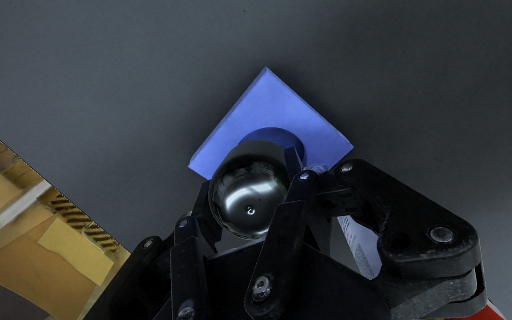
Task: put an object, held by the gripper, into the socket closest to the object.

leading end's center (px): [258, 176]
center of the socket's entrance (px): [270, 162]
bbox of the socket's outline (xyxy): [233, 127, 307, 192]
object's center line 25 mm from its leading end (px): [254, 189]
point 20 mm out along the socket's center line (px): [271, 176]
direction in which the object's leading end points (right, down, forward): [0.09, -0.27, 0.96]
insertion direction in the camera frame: [-0.02, -0.47, 0.88]
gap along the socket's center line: 11.4 mm
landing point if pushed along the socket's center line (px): [257, 168]
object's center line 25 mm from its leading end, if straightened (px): [259, 197]
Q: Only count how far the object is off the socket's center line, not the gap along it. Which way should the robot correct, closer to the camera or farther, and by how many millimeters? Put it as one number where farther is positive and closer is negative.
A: -4.4 mm
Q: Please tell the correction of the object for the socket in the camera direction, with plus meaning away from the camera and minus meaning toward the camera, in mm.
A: -4.4 mm
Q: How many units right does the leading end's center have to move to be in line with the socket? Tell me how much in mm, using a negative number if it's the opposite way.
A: 9.3
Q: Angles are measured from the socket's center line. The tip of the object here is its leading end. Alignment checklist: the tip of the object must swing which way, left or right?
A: left
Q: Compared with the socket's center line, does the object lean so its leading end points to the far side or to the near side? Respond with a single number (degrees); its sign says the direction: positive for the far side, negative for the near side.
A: 13
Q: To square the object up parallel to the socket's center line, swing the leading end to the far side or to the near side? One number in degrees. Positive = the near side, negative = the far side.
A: 13
